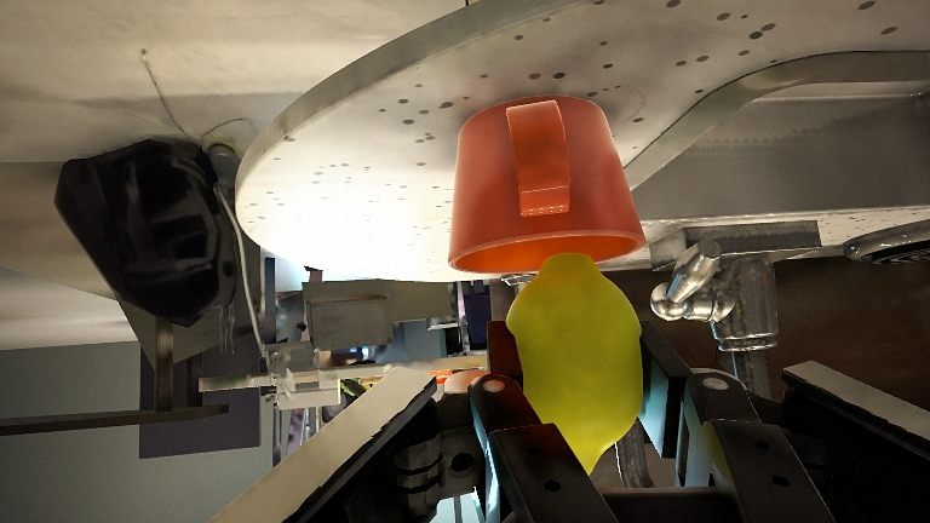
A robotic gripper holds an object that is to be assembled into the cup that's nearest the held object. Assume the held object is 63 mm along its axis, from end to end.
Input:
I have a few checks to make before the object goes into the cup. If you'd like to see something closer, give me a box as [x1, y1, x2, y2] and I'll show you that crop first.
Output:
[280, 103, 700, 523]
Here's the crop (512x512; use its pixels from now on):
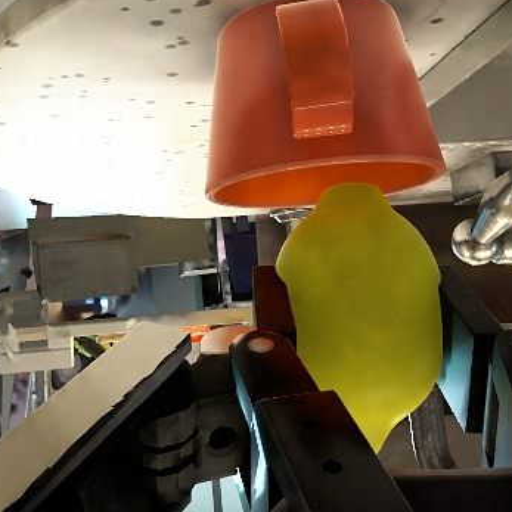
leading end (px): [351, 184]
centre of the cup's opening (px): [323, 188]
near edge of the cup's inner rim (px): [318, 166]
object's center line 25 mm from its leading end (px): [355, 289]
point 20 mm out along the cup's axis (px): [332, 269]
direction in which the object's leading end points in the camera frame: [0.01, -0.97, 0.26]
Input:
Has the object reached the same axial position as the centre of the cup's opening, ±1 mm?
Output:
yes
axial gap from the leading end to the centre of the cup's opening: 0.4 mm
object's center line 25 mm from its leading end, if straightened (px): [363, 289]
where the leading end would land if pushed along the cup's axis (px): [351, 183]
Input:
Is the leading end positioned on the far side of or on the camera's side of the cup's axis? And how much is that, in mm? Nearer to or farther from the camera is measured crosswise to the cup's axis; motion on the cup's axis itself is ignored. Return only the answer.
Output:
2.7 mm to the camera's side
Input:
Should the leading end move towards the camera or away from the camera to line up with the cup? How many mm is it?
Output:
2.7 mm away
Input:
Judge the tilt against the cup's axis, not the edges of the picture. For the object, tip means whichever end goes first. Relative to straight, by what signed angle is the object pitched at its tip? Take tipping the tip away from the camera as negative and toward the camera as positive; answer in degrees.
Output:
-5.3°
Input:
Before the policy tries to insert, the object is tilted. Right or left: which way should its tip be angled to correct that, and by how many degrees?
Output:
Left, 4.2 degrees
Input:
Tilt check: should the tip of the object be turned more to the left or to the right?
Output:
left
